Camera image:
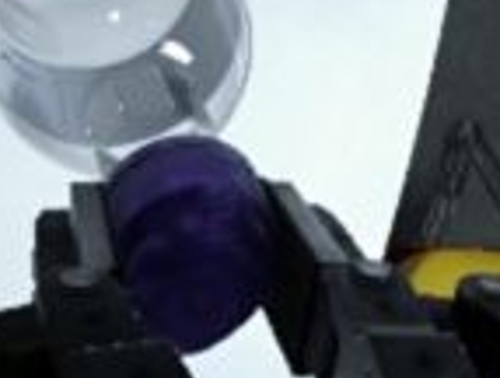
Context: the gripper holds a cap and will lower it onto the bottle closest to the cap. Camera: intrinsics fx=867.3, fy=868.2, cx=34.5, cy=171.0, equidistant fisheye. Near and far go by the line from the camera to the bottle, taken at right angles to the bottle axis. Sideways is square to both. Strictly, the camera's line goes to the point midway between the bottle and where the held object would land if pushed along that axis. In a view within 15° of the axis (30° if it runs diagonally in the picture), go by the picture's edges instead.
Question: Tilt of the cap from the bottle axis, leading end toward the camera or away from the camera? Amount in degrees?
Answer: 1° away
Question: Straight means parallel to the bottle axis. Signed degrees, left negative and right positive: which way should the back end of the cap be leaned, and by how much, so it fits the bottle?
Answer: +3°
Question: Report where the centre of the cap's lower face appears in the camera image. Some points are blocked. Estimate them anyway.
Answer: (180, 205)
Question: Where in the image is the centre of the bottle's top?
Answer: (160, 163)
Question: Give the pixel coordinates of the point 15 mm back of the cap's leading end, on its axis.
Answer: (192, 254)
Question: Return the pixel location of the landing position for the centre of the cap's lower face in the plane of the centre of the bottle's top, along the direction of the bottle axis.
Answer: (164, 163)
